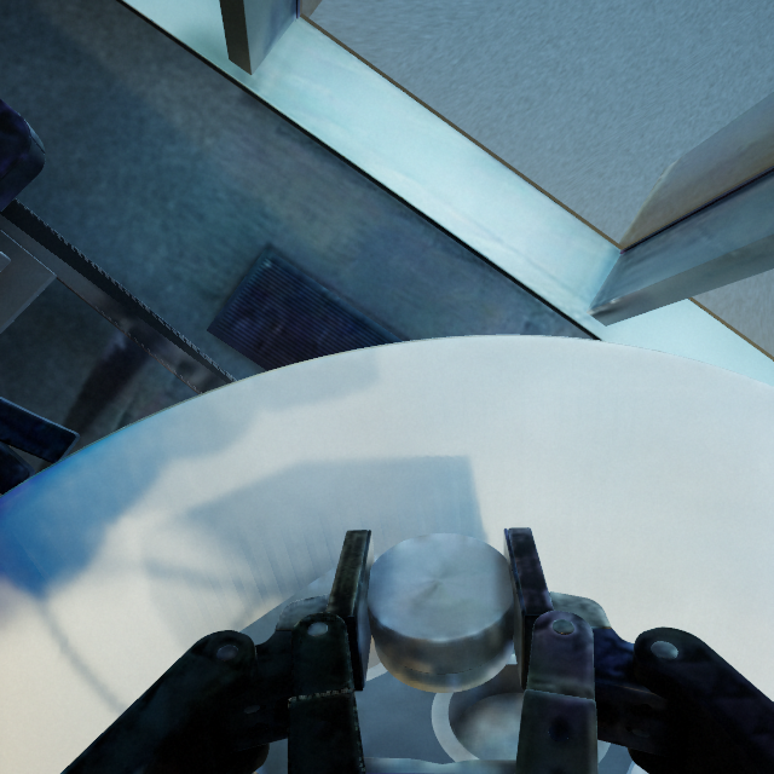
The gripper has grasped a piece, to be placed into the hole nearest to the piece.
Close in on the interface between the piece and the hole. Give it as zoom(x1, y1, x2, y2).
zoom(220, 344, 650, 774)
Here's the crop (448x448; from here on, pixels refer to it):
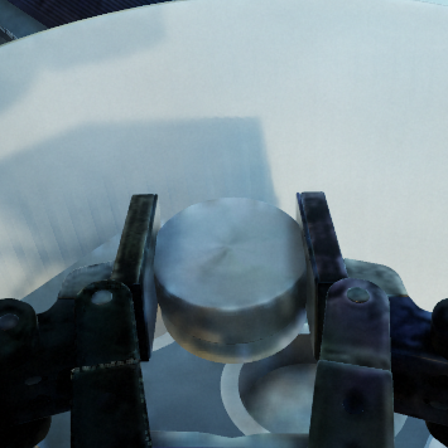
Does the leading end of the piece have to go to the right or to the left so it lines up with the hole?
Right
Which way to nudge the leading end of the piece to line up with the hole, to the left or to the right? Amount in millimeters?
Right, 19 mm
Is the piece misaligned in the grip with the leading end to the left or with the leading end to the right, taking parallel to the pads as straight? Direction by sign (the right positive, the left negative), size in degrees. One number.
+2
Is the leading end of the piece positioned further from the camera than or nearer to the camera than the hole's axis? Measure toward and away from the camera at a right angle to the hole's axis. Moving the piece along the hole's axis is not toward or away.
Nearer
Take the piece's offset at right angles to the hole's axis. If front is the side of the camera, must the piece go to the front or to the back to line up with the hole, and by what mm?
To the back, 7 mm.
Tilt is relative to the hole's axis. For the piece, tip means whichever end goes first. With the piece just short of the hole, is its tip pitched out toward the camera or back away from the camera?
Back away from the camera
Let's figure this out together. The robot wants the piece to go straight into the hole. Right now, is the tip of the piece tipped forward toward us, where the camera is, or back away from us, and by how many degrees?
Back away from us, 11 degrees.
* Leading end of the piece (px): (233, 299)
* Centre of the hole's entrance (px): (312, 383)
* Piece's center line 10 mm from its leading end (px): (230, 270)
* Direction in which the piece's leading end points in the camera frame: [0.11, 0.90, 0.41]
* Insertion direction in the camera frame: [0.10, 0.97, 0.23]
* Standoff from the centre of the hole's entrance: 32 mm
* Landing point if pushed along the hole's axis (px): (242, 402)
